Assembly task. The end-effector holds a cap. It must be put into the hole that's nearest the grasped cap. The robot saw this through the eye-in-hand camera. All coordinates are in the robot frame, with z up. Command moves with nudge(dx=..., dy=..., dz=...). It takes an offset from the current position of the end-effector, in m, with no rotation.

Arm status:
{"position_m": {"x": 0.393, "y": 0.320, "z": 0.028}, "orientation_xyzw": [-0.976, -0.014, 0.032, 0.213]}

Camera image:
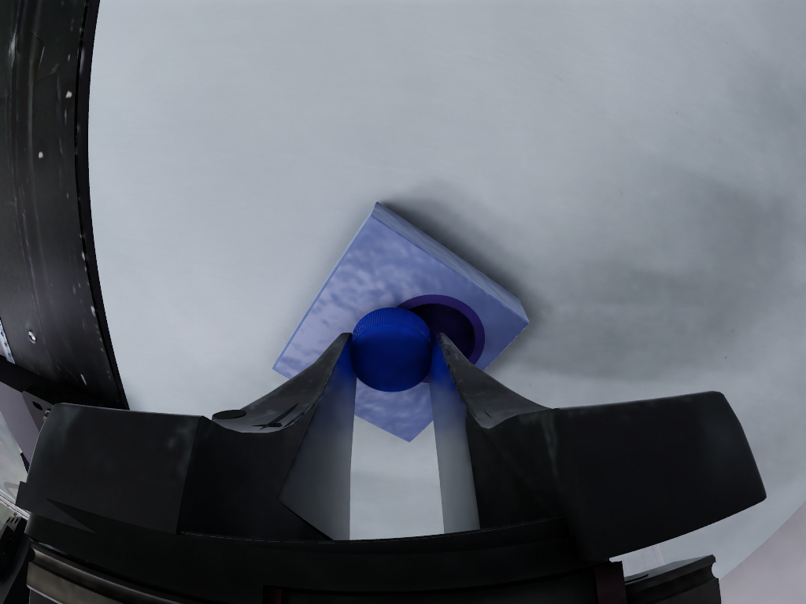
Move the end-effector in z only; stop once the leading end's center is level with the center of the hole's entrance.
nudge(dx=0.000, dy=0.000, dz=-0.002)
